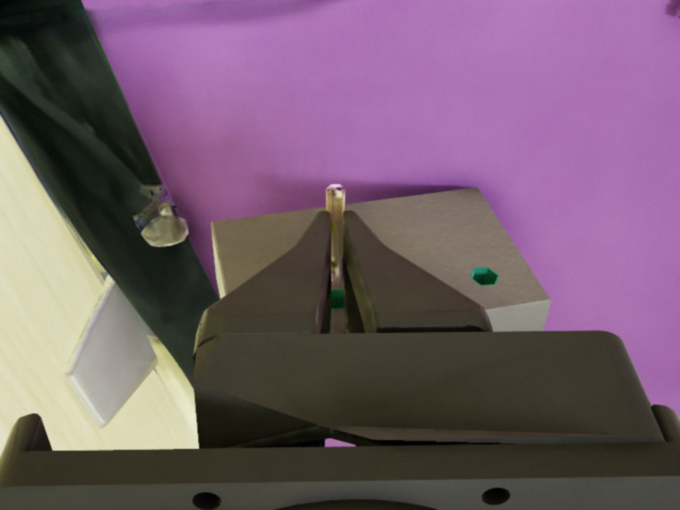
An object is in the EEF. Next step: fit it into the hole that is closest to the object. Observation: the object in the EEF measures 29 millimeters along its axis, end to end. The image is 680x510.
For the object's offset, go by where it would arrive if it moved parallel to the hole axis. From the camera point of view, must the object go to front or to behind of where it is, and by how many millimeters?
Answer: To behind, 2.1 mm
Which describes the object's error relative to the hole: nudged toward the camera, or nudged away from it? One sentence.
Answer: It's nudged toward the camera.
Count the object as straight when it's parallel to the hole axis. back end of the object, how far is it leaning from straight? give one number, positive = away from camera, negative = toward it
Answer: +7°
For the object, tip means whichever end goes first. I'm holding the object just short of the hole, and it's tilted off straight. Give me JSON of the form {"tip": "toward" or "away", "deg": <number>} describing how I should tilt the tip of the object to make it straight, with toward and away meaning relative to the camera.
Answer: {"tip": "away", "deg": 7}
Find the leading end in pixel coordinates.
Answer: (335,283)
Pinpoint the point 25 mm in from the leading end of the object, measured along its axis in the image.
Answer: (335,202)
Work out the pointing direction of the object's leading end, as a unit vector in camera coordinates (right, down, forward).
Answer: [-0.01, 0.84, 0.55]
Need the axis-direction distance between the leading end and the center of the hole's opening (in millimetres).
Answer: 7.8 mm
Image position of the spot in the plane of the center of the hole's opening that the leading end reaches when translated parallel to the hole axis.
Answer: (334,304)
